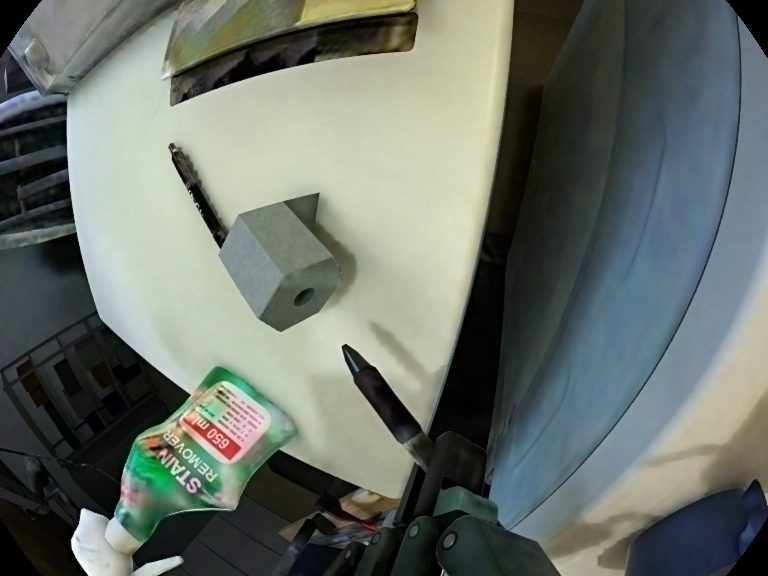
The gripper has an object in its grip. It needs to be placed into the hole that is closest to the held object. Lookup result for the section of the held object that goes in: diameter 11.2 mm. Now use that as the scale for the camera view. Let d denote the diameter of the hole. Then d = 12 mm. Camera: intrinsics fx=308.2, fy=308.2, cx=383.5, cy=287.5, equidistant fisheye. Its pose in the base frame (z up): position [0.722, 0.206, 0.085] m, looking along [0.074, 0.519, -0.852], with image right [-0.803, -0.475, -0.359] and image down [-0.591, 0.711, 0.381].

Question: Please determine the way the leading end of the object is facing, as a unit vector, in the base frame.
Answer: [0.91, -0.01, -0.41]

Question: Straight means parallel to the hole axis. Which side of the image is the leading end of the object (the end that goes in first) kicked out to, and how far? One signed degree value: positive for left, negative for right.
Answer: -5°

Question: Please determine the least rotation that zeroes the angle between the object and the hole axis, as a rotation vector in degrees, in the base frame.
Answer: [0, -7, 0]

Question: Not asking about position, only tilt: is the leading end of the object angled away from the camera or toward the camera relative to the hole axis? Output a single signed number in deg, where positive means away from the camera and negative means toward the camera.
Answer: 4

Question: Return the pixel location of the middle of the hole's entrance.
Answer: (304, 297)

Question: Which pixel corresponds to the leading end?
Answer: (343, 345)

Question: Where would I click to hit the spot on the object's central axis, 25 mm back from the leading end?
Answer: (377, 392)

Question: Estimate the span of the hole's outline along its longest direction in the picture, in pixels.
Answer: 25

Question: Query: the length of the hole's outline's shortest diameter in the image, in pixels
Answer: 12

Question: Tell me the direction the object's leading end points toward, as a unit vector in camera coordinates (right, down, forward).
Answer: [-0.58, -0.70, 0.41]

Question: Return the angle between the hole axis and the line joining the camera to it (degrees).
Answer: 63

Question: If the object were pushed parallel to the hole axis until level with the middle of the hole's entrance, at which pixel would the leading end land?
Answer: (304, 297)

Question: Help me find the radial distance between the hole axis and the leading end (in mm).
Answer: 0.1
